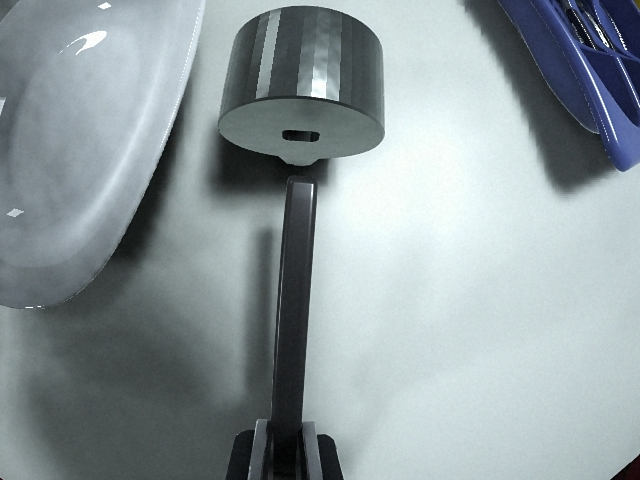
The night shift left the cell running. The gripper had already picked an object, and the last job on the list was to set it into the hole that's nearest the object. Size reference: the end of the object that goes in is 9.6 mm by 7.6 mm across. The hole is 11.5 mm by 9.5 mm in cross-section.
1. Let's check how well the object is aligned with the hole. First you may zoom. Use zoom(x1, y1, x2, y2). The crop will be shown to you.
zoom(200, 100, 420, 320)
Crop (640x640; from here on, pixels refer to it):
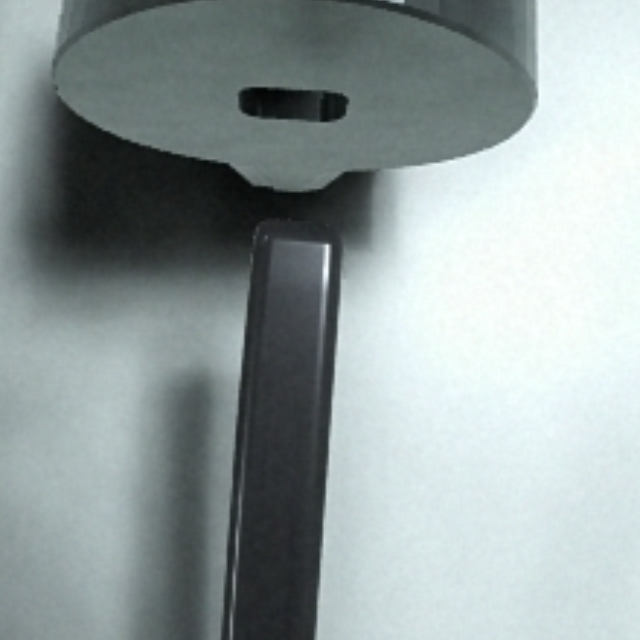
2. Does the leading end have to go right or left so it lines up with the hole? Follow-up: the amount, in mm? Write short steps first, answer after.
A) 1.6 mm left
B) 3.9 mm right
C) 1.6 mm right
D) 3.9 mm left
Leading end at [300, 222], hole at [292, 105]
Gap along the axis ≈ 13.2 mm
Pushed straight in, it lands at [308, 100]
Its miss has a component of 15.7 px right
Scale that way ≈ 9.53 px/mm
Offset = 15.7 / 9.53 = 1.6 mm
Final answer: A
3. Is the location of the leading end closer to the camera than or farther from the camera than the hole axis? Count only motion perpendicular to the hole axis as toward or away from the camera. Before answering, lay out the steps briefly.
Leading end at [300, 222], hole at [292, 105]
Gap along the axis ≈ 13.2 mm
Pushed straight in, it lands at [308, 100]
Its miss has a component of 5.4 px closer to the camera
Scale that way ≈ 3.28 px/mm
Offset = 5.4 / 3.28 = 1.6 mm
Final answer: closer
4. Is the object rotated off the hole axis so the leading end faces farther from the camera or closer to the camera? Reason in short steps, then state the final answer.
If it were straight, the object would be seen about 78° from end-on
It's seen about 83° from end-on
Its back end leans 83 - 78 = 5° farther from the camera, so its leading end points closer to the camera
Final answer: closer
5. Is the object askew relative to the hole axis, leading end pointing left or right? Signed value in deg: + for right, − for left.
1
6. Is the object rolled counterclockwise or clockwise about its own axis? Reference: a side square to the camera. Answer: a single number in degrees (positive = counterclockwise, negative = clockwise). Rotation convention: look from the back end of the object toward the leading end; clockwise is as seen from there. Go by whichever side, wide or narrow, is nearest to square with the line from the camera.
0
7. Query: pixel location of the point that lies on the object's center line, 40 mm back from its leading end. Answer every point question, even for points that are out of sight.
[270, 606]
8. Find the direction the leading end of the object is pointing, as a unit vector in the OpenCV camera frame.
[0.09, -0.99, -0.09]
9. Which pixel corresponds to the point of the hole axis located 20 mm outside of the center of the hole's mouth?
[280, 289]
